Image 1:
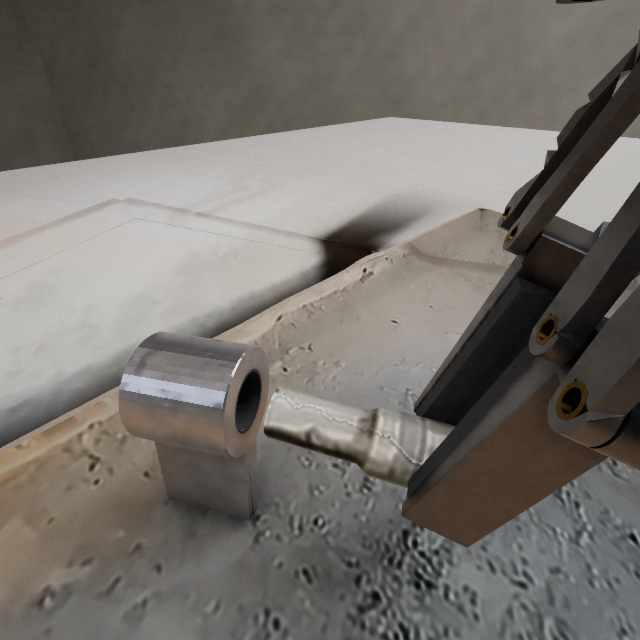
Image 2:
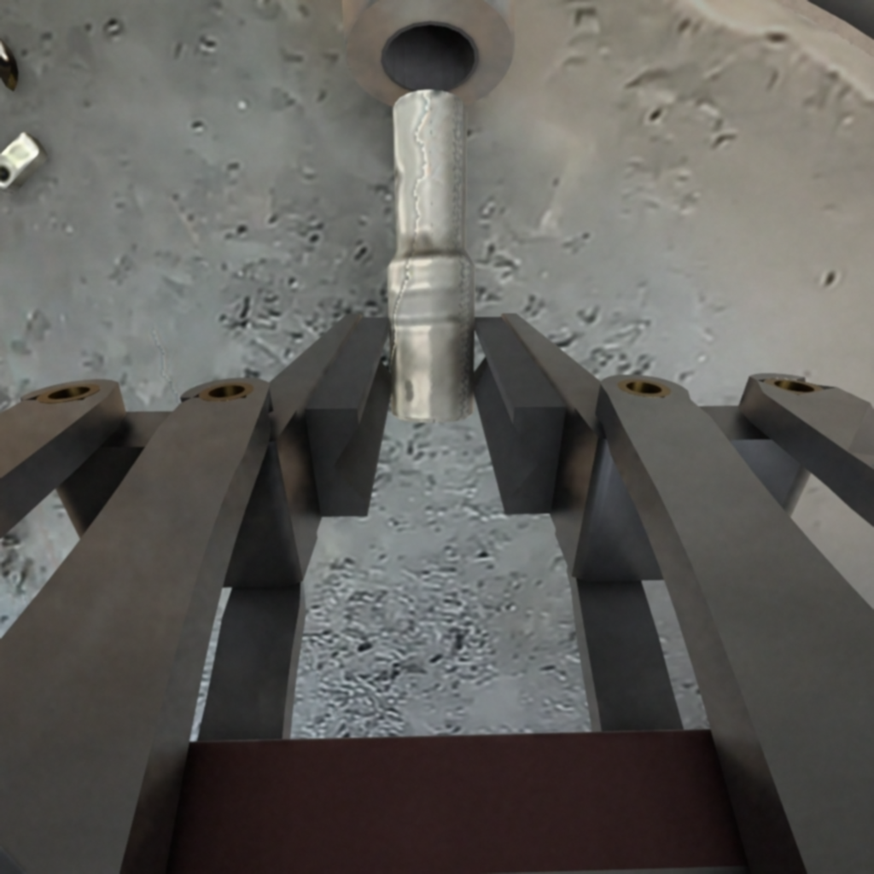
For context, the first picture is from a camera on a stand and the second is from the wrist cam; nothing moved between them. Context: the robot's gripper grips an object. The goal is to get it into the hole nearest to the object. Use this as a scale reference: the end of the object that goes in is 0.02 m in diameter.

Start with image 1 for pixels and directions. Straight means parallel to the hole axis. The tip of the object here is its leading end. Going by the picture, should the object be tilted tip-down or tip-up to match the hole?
tip-down
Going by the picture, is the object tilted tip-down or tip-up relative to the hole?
tip-up
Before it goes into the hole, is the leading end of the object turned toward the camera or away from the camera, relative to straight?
toward
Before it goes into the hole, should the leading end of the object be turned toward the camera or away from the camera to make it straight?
away
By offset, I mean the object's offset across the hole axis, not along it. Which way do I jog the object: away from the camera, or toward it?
toward
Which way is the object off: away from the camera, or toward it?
away
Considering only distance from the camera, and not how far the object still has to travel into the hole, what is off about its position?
It is too far from the camera
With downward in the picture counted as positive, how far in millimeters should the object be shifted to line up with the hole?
-1.8 mm
